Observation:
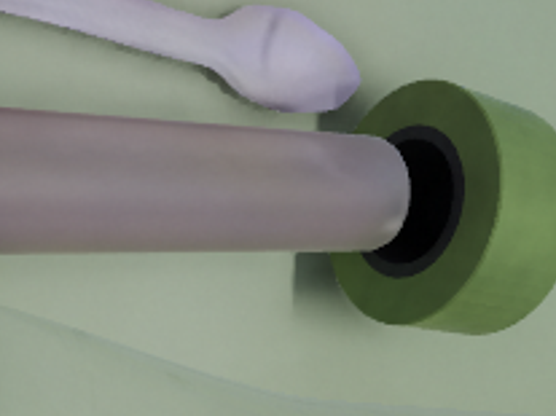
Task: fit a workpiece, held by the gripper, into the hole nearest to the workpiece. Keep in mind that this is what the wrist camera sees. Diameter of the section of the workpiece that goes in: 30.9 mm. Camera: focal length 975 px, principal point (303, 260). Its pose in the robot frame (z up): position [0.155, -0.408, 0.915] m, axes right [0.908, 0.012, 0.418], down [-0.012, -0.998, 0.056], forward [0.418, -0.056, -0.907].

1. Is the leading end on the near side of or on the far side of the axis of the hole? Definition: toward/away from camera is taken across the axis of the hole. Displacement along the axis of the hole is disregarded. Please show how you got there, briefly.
Leading end at (375, 193), hole at (405, 201)
Gap along the axis ≈ 13.5 mm
Pushed straight in, it lands at (411, 202)
Its miss has a component of 6.9 px to the near side
Scale that way ≈ 2.49 px/mm
Offset = 6.9 / 2.49 = 2.8 mm
Answer: near side
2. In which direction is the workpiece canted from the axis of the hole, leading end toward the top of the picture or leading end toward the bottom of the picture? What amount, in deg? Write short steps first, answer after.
Leading end at (375, 193)
50 mm back along its center line: (211, 188)
If it were straight, that would be at (216, 155)
The difference has a component of 32.7 px toward the bottom of the picture
At about 4.29 px/mm, that's 32.7 / 4.29 = 7.6 mm
Its tail end leans asin(7.6 / 50) = 9° that way, so its leading end points toward the top of the picture
Answer: up, 9°
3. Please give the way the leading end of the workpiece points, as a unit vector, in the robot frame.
[0.98, -0.01, -0.19]
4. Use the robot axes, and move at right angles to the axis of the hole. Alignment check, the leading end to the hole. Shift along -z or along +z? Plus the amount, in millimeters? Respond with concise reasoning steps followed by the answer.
Move toward the bottom of the picture ≈ 0.1 mm, along [-0.19, -0.98, -0.12]
Move to the far side ≈ 2.8 mm, along [-0.19, 0.15, -0.97]
z: 0.1 × -0.12 + 2.8 × -0.97 = -2.7 mm
Answer: -z, 2.7 mm
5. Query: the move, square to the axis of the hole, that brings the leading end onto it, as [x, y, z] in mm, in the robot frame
[-0.6, 0.3, -2.7]
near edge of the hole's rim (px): (450, 212)
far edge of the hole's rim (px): (364, 191)
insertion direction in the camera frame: [0.78, 0.13, 0.61]
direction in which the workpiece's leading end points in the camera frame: [0.81, -0.01, 0.59]
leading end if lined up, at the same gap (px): (368, 192)
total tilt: 9°
